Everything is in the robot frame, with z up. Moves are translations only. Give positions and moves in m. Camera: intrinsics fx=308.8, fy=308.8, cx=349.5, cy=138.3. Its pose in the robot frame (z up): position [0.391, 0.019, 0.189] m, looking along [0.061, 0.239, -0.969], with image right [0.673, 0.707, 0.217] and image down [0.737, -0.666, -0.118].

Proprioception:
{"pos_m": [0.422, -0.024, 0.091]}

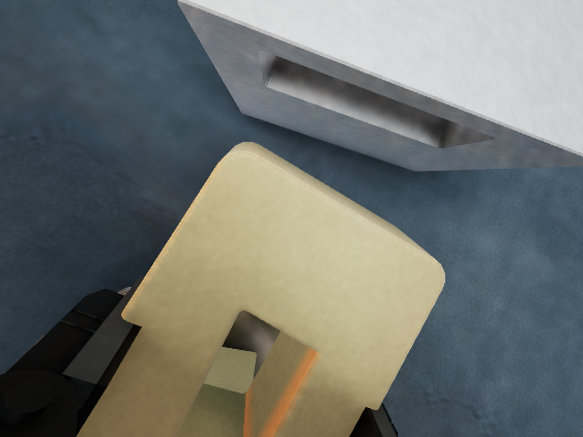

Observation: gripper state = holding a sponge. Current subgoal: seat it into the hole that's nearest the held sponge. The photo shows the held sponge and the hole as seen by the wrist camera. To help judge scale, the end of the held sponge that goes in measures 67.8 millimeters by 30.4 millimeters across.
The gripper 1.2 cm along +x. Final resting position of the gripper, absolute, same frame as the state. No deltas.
[0.434, -0.024, 0.091]
